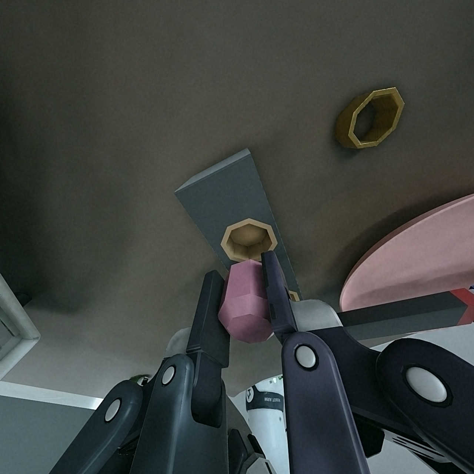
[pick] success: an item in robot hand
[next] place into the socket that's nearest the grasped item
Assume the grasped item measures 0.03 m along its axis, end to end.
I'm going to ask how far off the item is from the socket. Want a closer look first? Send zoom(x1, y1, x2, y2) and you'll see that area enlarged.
zoom(170, 190, 330, 350)
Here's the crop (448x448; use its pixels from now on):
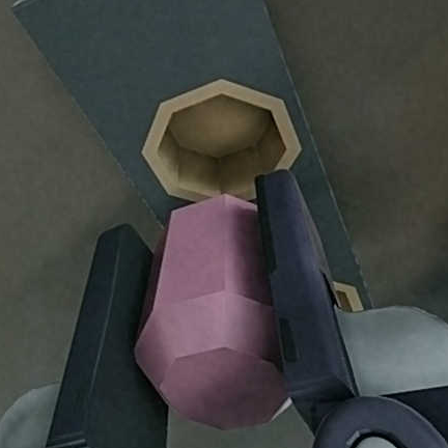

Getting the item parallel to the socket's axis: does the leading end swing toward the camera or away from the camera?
Toward

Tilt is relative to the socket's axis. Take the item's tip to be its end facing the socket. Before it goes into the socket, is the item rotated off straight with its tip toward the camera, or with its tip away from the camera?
It's rotated with its tip away from the camera.

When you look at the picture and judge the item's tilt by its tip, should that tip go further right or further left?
The tip should go further left.

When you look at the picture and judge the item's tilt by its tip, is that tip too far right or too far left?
The tip is too far right.

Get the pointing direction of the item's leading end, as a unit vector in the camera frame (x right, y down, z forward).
[0.08, -0.43, 0.90]

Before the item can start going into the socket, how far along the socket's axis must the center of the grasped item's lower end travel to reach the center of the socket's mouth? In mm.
22.5 mm

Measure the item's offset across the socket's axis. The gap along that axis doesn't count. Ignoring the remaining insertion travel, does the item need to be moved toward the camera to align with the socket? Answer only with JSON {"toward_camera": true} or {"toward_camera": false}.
{"toward_camera": true}

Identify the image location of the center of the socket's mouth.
[221, 150]

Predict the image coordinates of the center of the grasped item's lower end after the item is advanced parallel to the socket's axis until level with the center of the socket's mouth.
[219, 183]

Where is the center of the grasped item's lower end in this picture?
[224, 252]

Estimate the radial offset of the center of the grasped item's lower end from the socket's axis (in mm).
10.3 mm
